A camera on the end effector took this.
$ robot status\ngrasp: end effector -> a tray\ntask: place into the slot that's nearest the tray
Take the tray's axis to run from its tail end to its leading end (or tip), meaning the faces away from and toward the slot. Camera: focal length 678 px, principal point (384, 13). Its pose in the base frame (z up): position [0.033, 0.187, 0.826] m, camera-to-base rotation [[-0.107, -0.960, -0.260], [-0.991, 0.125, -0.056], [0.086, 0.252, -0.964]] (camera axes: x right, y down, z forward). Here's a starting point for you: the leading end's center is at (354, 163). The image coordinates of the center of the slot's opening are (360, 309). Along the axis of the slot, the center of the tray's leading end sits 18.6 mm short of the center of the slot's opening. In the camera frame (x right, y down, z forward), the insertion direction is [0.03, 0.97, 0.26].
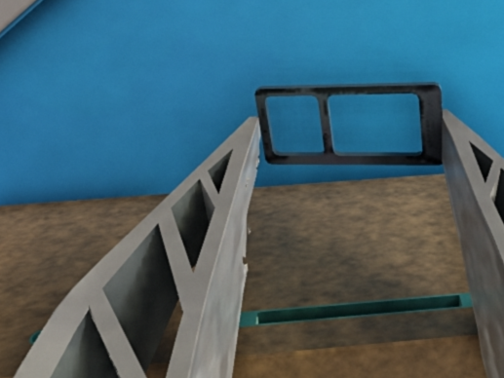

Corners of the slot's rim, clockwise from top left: (257, 312), (459, 294), (462, 306), (255, 324)
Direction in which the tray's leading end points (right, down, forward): [0.04, 0.96, 0.27]
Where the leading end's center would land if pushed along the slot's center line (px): (359, 258)
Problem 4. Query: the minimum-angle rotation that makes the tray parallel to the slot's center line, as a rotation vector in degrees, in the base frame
[0, 1, 0]
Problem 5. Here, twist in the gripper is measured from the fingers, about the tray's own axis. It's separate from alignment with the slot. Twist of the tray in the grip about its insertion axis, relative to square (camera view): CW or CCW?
CW
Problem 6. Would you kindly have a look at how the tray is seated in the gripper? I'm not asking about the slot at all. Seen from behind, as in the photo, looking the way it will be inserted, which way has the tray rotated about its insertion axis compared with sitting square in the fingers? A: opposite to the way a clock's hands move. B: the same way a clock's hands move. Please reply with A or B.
B
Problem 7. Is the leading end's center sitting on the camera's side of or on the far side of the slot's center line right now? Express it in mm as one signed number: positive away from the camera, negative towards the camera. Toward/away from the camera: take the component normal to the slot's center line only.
13.1
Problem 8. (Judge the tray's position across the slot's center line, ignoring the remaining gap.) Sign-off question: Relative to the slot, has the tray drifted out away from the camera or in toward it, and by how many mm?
Out away from the camera, 13.1 mm
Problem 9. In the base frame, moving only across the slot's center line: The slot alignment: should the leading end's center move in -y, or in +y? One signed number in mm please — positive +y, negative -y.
0.6
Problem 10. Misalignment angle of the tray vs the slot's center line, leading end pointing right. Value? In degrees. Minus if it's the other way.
0
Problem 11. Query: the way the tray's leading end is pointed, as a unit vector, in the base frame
[-1.00, 0.07, -0.01]
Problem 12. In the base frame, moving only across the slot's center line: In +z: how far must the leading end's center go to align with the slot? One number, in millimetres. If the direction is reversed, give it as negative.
13.1
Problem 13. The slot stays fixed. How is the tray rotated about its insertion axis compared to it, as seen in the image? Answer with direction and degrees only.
clockwise 10 degrees
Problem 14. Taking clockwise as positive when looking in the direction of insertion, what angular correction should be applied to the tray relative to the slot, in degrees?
-10°
